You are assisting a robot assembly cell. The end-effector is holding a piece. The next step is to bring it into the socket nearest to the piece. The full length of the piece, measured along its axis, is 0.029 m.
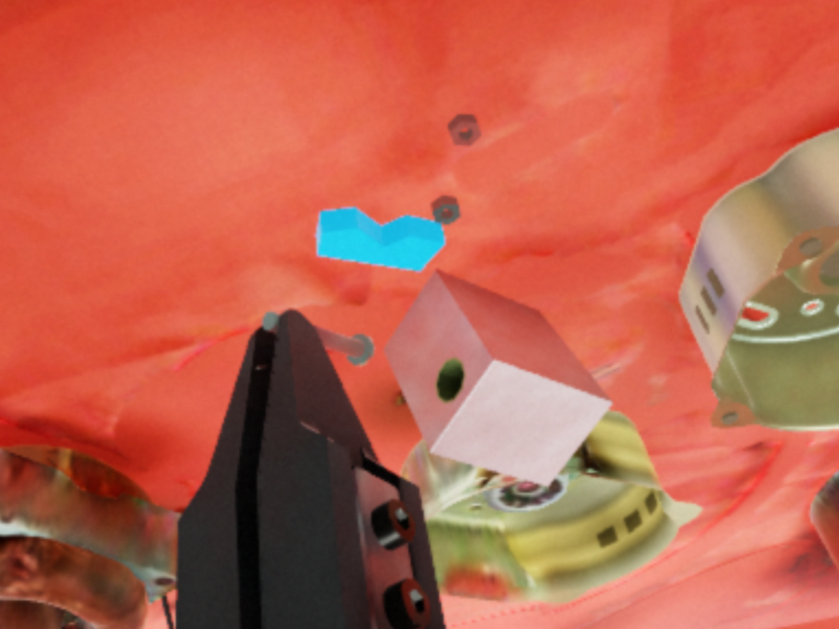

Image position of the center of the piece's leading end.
[365, 351]
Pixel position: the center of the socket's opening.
[450, 380]
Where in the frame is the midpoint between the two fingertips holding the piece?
[289, 315]
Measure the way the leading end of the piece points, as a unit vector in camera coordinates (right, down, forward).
[0.59, 0.32, 0.74]
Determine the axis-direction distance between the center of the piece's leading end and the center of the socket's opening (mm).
23 mm
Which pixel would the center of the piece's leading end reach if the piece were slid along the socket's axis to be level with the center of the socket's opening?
[458, 382]
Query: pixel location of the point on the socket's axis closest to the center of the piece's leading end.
[358, 349]
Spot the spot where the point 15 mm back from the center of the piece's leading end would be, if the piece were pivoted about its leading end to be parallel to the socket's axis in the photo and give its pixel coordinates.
[299, 329]
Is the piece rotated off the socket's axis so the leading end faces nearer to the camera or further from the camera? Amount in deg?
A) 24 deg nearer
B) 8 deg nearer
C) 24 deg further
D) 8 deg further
C
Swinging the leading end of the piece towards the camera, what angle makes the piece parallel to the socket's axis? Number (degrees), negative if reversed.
24
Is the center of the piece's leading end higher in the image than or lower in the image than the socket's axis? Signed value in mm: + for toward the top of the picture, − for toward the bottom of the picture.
0
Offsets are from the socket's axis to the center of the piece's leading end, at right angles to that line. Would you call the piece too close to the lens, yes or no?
Yes
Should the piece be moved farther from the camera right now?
Yes
